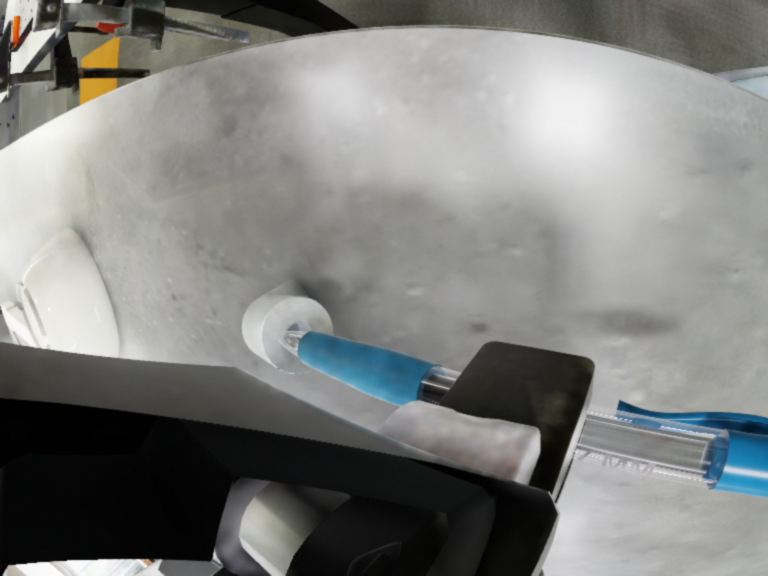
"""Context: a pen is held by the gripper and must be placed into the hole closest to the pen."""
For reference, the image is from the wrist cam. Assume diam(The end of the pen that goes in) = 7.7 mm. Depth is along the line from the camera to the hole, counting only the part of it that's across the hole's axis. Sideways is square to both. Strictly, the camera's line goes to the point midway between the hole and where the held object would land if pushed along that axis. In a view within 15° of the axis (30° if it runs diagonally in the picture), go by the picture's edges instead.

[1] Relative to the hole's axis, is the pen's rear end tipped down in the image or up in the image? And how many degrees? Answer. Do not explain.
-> 0 degrees
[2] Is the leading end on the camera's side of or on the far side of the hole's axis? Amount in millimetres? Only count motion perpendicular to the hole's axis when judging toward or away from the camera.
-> camera's side, 6.0 mm
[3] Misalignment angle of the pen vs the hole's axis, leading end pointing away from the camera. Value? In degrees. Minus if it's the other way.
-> -17
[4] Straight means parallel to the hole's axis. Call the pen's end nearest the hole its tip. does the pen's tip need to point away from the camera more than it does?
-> yes
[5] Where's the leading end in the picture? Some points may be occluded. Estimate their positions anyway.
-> [282, 336]
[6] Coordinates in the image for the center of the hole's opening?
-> [298, 335]
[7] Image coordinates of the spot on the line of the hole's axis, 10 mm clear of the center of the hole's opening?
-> [310, 339]
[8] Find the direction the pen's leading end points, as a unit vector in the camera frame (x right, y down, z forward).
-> [-0.76, -0.12, 0.64]
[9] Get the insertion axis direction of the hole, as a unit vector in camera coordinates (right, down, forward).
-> [-0.56, 0.00, 0.83]
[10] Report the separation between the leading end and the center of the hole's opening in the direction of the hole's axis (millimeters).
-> 2.0 mm
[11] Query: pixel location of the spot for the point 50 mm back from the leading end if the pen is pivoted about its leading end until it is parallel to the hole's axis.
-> [367, 368]
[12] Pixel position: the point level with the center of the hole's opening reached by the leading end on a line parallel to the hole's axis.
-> [280, 335]
